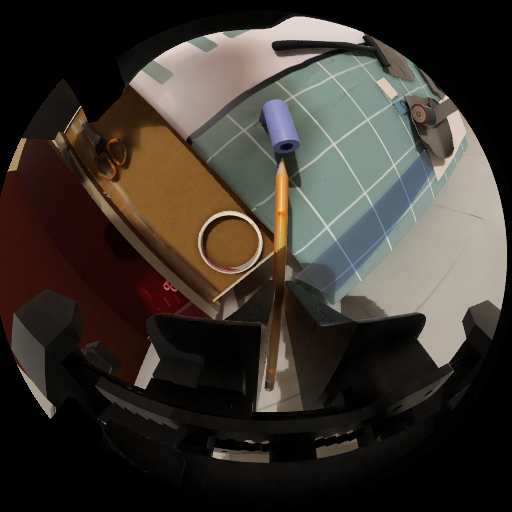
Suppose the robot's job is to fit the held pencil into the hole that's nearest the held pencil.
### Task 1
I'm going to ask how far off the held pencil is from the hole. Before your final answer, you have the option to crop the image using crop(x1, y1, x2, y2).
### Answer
crop(230, 130, 330, 230)
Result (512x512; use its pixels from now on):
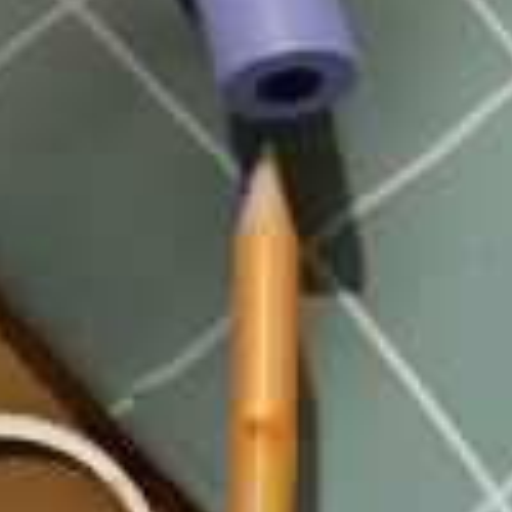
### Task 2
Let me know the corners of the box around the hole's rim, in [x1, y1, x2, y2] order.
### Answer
[255, 68, 325, 103]
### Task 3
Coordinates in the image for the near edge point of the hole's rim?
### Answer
[286, 69]
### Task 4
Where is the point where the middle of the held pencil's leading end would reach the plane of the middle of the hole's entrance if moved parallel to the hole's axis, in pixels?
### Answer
[257, 104]
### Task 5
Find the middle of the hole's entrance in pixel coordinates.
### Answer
[290, 86]
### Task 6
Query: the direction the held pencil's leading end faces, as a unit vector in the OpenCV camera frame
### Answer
[0.04, -1.00, -0.09]
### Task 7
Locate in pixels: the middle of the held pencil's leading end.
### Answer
[266, 139]
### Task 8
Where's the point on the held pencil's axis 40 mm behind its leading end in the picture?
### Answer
[262, 453]
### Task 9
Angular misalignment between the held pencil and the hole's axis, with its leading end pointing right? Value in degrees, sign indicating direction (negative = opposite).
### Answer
12
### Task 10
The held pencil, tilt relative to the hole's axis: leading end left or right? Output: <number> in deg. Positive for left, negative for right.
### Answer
-12
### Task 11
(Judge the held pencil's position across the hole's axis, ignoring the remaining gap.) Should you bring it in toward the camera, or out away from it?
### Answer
In toward the camera
